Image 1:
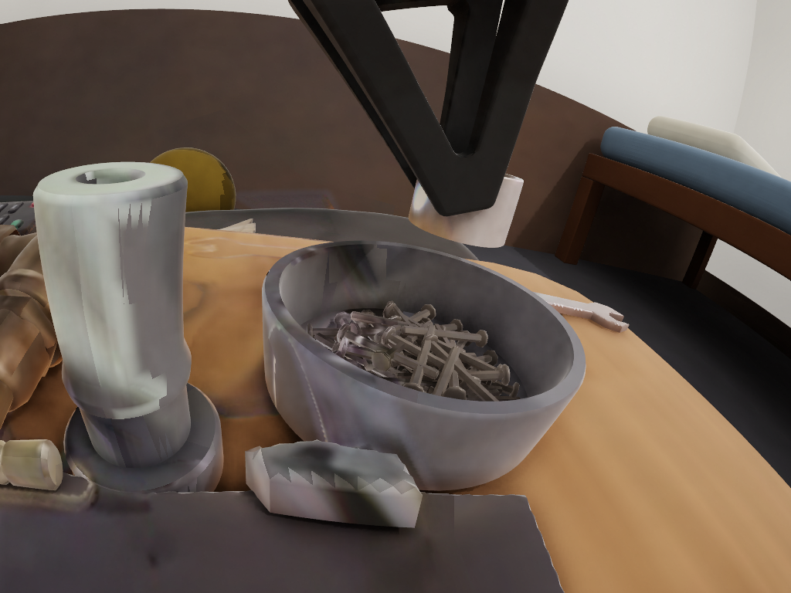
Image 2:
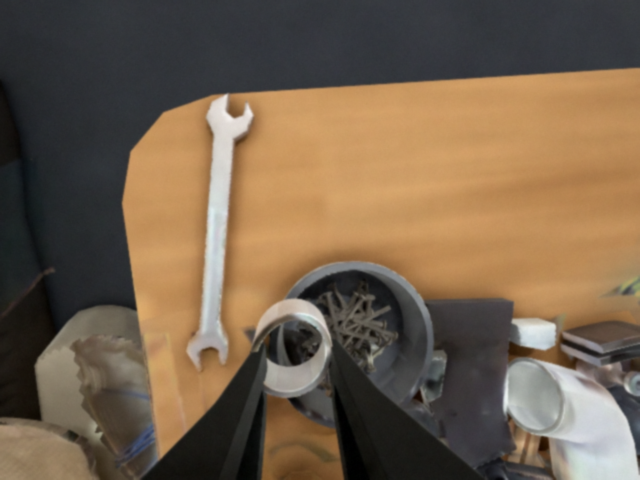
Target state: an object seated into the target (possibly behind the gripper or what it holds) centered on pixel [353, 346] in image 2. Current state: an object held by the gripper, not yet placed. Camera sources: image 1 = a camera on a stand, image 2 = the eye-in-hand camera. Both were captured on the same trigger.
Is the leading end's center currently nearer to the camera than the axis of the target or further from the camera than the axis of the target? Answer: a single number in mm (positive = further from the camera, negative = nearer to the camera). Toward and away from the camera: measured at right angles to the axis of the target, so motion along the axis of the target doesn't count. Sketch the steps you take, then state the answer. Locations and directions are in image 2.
Image 2: leading end at (291, 334), target at (353, 346)
Image 1: leading end at (456, 229), target at (432, 300)
Let g be the gap along the axis, d the offset away from image 2's camera, and s the offset to the right in image 2
s ≈ -23.6 mm
In image 2 it looks -16.1 mm out along the axis: 0.44 g + 0.88 d + 0.18 s = -16.1
In image 1 it looks 22.1 mm out along the axis: 0.91 g - 0.25 d - 0.33 s = 22.1
Solving: g = 10.6 mm, d = -18.8 mm
So: -18.8

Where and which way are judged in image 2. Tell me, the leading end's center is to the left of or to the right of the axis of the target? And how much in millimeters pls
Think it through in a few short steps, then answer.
Leading end at (291, 334), target at (353, 346)
Gap along the axis ≈ 10.5 mm
Pushed straight in, it lands at (291, 325)
Its miss has a component of 53.1 px to the left
Scale that way ≈ 2.25 px/mm
Offset = 53.1 / 2.25 = 23.6 mm
So: left, 23.6 mm

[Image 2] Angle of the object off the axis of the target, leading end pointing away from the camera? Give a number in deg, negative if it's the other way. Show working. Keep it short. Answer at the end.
If it were straight, the object would be seen about 20° from end-on
It's seen about 21° from end-on
Its tail end leans 21 - 20 = 1° further from the camera, so its leading end points nearer to the camera
So: -1

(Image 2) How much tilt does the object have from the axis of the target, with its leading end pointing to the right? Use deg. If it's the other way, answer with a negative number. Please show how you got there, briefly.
Leading end at (291, 334)
10 mm back along its center line: (291, 344)
If it were straight, that would be at (291, 344)
The difference has a component of 0.3 px to the left
At about 2.78 px/mm, that's 0.3 / 2.78 = 0.1 mm
Its tail end leans asin(0.1 / 10) = 1° that way, so its leading end points to the right
So: 1
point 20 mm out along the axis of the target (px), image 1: (455, 218)
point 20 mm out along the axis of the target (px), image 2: (366, 368)
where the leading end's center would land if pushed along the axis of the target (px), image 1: (447, 261)
